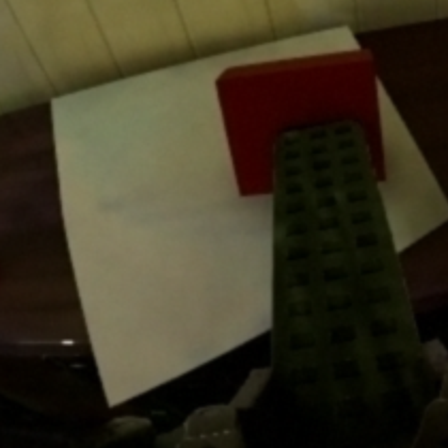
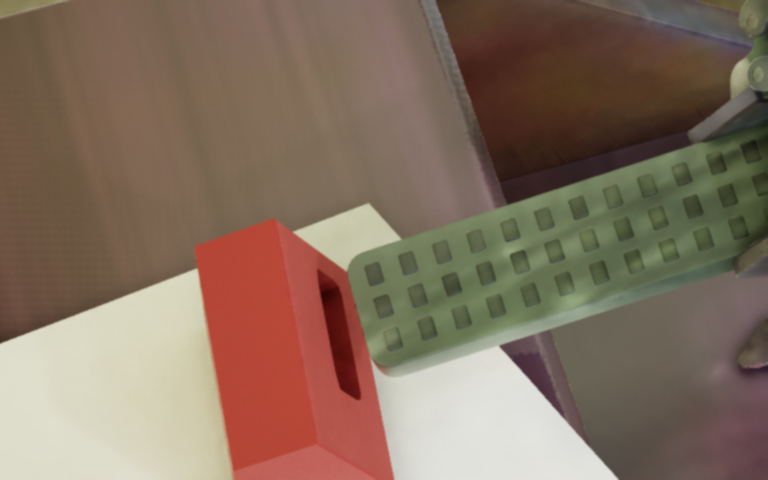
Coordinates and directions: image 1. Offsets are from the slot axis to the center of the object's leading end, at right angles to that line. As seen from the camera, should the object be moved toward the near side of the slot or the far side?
far

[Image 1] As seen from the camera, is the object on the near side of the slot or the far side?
near

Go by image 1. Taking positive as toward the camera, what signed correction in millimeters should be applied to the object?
-6 mm

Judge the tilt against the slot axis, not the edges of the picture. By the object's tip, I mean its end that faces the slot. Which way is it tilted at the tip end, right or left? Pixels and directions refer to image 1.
left

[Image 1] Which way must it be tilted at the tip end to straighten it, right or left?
right

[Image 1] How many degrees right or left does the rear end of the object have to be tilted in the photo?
6.0° left.

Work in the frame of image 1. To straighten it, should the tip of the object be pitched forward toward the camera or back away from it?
The tip should be pitched back away from the camera.

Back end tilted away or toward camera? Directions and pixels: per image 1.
away

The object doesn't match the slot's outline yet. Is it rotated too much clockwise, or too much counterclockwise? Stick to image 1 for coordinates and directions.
It's rotated too much counterclockwise.

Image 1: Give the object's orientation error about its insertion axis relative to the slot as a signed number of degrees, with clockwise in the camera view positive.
-3.1°

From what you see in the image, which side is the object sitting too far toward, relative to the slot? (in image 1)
The left

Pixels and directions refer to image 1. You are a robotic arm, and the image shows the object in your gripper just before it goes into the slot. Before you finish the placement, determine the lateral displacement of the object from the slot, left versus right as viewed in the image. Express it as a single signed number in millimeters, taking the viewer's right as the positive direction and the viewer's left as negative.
-2 mm

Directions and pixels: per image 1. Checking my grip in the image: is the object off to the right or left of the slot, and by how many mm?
Left, 2 mm
